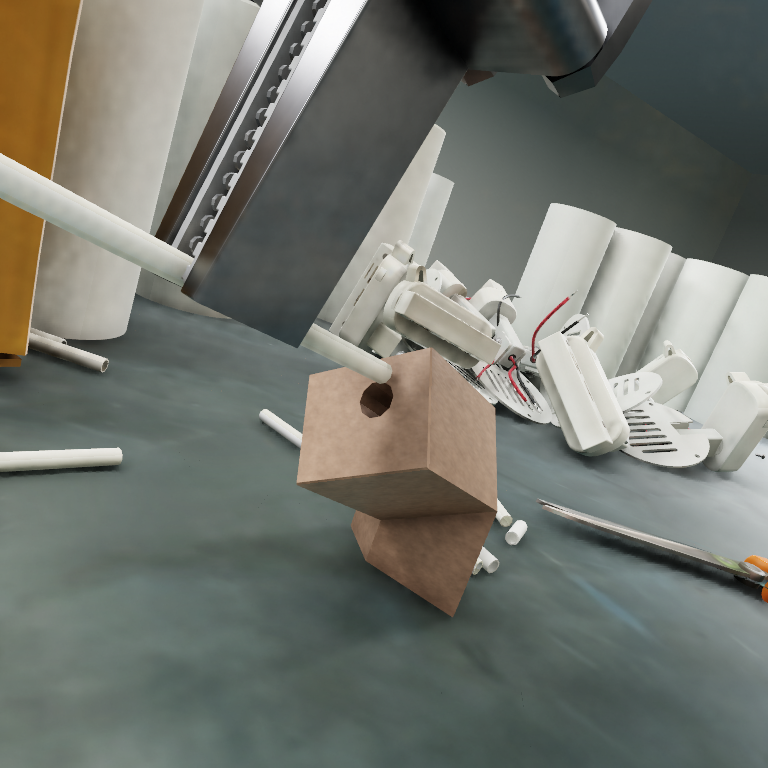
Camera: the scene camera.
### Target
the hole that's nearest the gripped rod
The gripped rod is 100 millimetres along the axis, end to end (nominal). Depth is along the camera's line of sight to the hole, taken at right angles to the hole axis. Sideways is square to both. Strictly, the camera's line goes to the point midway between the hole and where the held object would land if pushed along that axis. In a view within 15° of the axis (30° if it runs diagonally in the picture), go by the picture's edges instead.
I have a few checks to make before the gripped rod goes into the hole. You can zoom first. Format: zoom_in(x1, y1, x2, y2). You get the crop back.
zoom_in(320, 330, 460, 470)
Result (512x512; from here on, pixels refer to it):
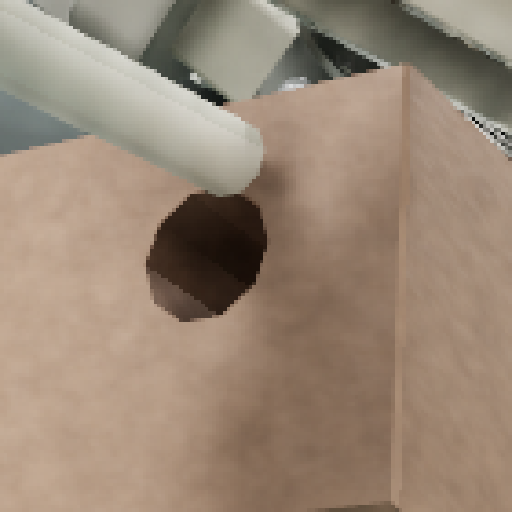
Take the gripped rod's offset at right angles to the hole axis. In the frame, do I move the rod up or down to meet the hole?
down
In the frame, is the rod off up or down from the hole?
up
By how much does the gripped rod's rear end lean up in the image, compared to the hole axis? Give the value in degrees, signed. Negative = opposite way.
-7
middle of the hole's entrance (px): (205, 253)
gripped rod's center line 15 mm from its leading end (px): (87, 84)
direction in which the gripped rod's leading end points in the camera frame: [0.57, 0.28, 0.77]
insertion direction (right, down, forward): [0.51, 0.39, 0.76]
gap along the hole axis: 2.6 mm
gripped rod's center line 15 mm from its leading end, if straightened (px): (101, 57)
